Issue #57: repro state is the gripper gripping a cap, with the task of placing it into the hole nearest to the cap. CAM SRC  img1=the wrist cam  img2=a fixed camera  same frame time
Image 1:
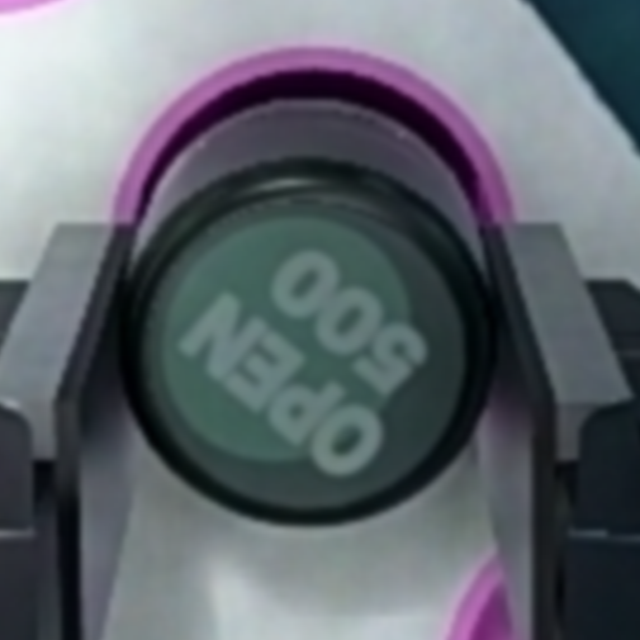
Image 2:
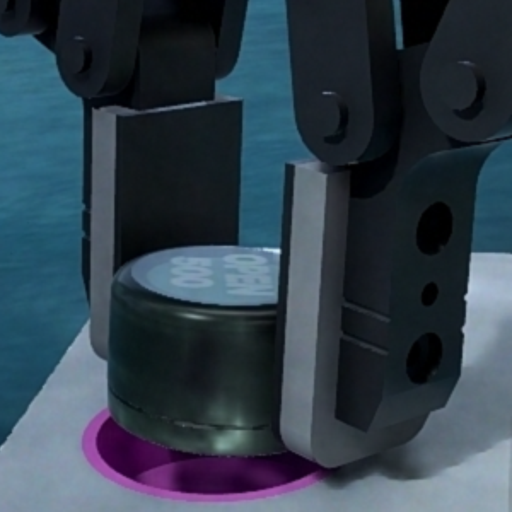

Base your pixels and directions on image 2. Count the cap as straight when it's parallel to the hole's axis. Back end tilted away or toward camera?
away
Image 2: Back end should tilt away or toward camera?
toward
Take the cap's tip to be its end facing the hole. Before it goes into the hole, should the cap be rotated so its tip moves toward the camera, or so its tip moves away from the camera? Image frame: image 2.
It should be rotated so its tip moves away from the camera.
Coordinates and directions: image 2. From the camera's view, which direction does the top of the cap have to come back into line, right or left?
Left
